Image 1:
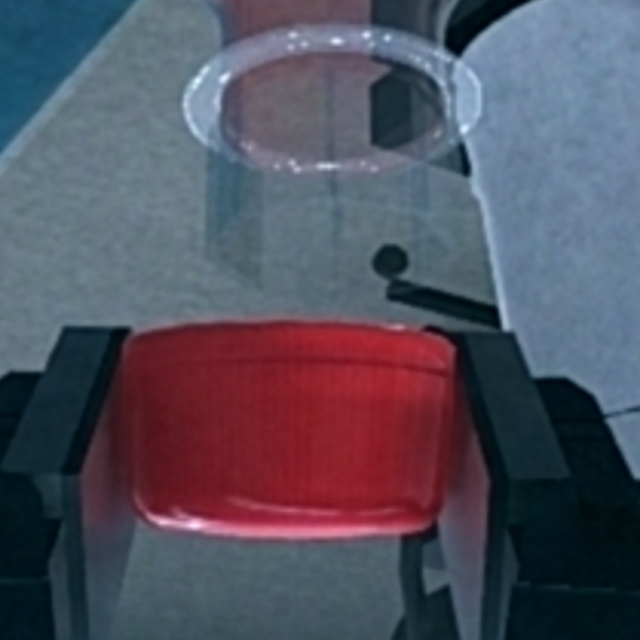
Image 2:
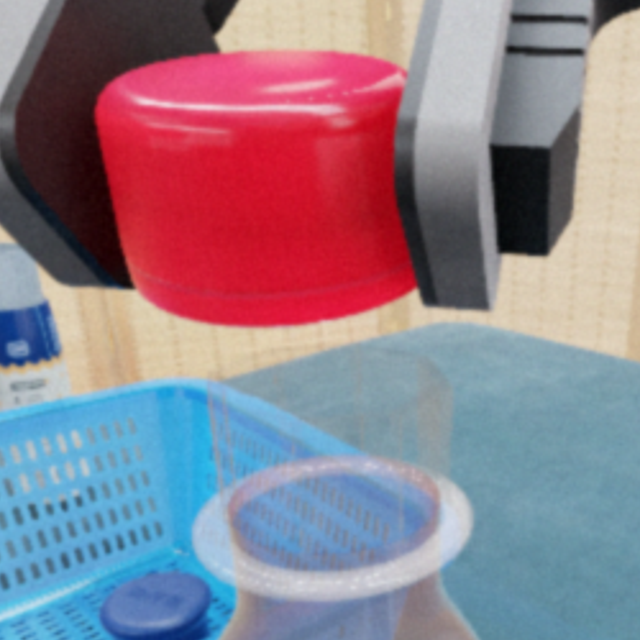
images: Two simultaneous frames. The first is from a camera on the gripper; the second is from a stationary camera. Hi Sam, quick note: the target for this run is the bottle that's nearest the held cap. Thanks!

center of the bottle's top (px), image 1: [334, 253]
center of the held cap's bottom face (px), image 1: [288, 345]
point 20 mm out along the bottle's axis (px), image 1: [336, 441]
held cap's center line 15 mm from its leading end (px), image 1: [287, 500]
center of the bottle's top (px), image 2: [329, 378]
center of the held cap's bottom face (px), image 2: [294, 258]
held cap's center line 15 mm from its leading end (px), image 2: [267, 106]
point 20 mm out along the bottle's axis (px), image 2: [318, 180]
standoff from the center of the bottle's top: 12 mm
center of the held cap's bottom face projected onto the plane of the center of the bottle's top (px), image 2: [301, 363]
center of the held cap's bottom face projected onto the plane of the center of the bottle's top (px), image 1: [289, 236]

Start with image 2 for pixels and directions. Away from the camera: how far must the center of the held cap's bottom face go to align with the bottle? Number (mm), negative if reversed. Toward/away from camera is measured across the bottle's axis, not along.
-5

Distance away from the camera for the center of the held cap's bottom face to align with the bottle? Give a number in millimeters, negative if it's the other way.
-5

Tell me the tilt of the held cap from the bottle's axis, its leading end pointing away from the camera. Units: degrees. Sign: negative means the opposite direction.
12

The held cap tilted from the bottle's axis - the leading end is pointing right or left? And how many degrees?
right, 5°

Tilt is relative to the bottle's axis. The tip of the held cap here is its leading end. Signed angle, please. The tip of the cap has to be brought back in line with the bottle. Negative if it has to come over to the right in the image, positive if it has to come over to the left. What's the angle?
5°

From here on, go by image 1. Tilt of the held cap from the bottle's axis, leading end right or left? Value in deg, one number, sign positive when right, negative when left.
1
